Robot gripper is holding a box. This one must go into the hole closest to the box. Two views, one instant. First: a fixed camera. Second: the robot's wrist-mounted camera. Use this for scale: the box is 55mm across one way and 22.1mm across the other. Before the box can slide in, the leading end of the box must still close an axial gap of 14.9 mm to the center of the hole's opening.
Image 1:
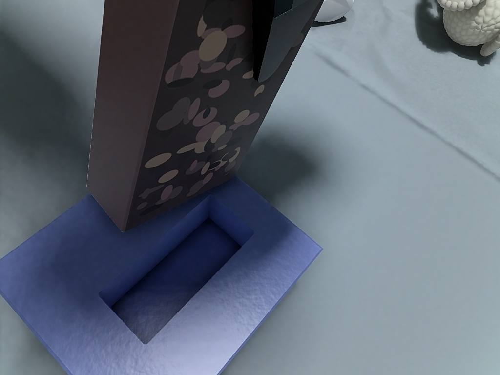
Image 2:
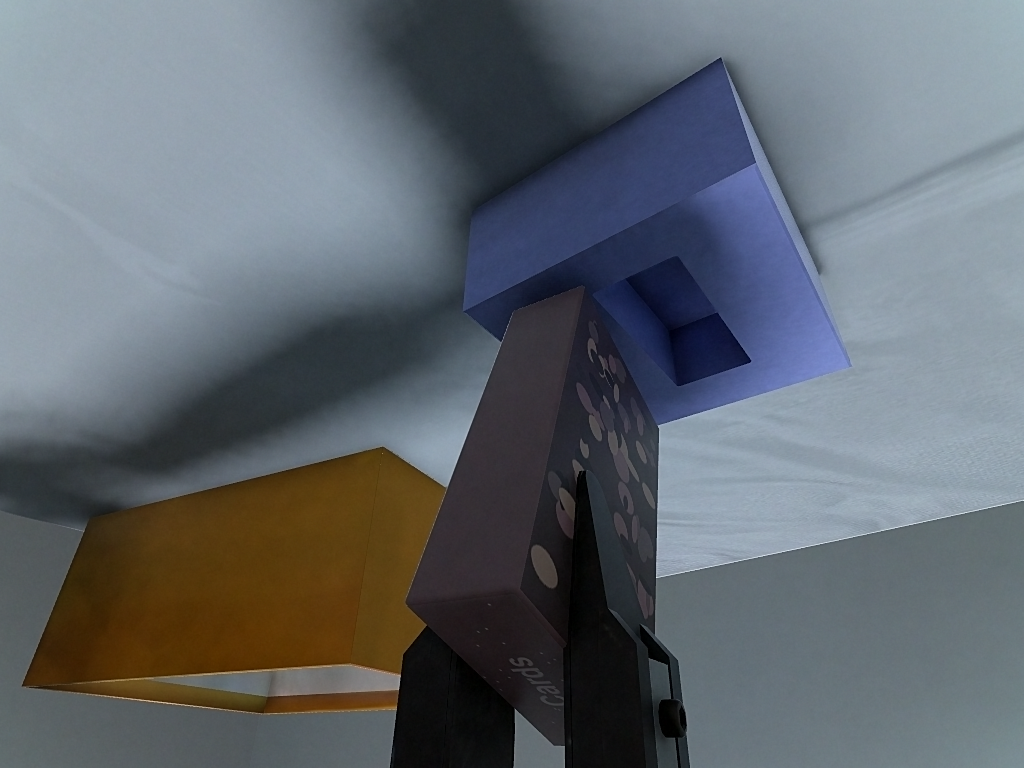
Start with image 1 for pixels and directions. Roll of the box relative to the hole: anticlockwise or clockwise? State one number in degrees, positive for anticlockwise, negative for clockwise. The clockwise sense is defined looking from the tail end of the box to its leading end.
-6

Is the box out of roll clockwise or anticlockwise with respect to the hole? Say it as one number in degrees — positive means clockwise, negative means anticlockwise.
6

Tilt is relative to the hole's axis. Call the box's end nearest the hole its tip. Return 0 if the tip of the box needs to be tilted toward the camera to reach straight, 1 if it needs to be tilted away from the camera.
1

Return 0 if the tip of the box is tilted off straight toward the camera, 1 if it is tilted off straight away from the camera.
0

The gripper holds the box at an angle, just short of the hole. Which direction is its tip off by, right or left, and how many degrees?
Left, 16 degrees

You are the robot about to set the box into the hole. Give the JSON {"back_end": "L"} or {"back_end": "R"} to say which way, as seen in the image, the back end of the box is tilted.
{"back_end": "R"}

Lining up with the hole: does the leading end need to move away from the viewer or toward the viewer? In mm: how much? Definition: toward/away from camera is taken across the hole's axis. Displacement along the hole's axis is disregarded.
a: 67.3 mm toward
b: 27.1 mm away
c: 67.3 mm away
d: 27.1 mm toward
d

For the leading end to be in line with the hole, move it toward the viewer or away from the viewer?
toward

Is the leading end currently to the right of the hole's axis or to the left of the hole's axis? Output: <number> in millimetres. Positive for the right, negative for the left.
-2.1

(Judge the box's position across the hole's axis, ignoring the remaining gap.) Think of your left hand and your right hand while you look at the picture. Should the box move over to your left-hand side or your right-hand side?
It should move over to the right-hand side.
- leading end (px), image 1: (168, 182)
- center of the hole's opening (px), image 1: (181, 261)
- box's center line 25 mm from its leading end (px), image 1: (184, 134)
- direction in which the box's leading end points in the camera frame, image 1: [-0.36, 0.64, 0.68]
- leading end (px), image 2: (589, 372)
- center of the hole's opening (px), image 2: (677, 330)
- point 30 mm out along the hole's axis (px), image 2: (692, 416)
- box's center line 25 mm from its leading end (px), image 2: (579, 432)
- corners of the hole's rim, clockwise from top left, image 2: (591, 294), (676, 254), (752, 362), (678, 386)
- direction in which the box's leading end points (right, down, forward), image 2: [0.20, -0.63, 0.75]
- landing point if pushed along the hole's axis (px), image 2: (587, 332)
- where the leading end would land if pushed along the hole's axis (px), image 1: (170, 199)

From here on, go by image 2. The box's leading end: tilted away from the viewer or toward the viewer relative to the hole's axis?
away

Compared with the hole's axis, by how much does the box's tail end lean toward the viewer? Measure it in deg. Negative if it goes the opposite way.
18
